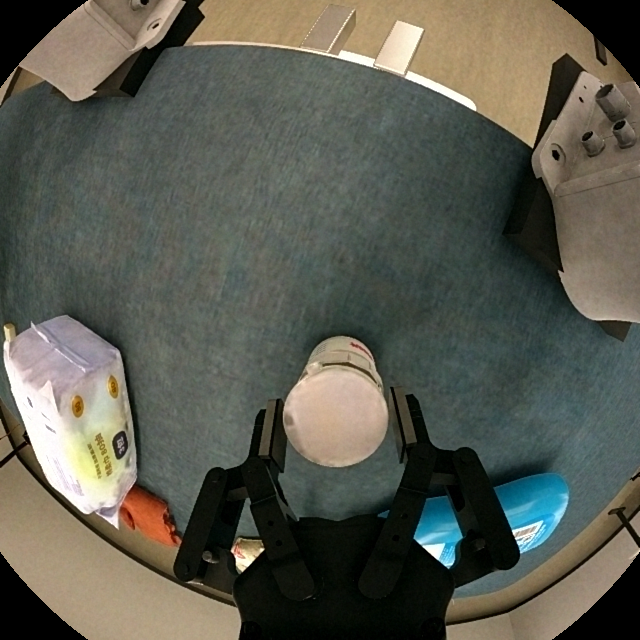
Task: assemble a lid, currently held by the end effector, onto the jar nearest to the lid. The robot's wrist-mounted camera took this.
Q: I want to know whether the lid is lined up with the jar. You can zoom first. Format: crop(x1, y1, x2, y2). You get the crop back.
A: crop(230, 260, 430, 460)
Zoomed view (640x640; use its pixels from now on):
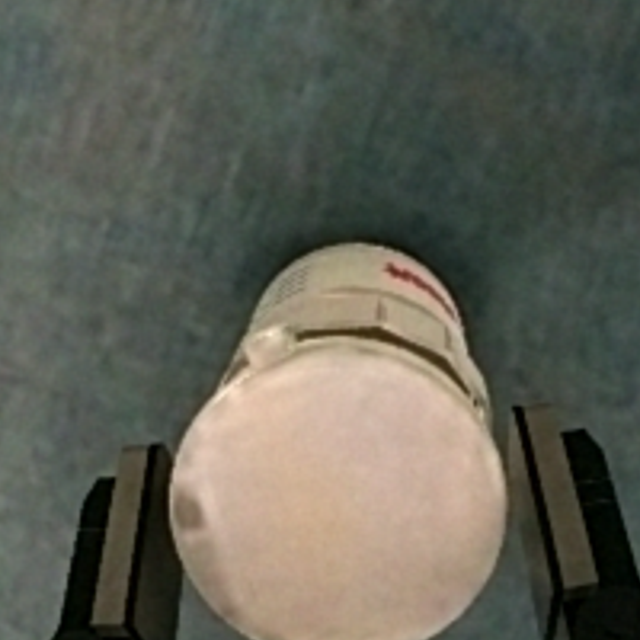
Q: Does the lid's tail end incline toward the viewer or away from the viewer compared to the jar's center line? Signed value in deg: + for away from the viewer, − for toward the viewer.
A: -18
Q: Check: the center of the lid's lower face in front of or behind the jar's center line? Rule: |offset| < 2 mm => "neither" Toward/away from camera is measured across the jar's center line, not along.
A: Behind
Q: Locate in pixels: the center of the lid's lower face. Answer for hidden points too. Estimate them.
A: x=340, y=490
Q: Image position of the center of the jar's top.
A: x=348, y=449
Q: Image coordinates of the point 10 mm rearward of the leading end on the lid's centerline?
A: x=337, y=508
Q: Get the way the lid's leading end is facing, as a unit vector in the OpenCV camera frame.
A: [0.11, 0.04, 0.99]
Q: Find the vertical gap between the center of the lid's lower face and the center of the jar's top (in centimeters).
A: 0.9
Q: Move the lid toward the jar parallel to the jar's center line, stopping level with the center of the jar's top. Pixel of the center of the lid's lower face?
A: x=343, y=460
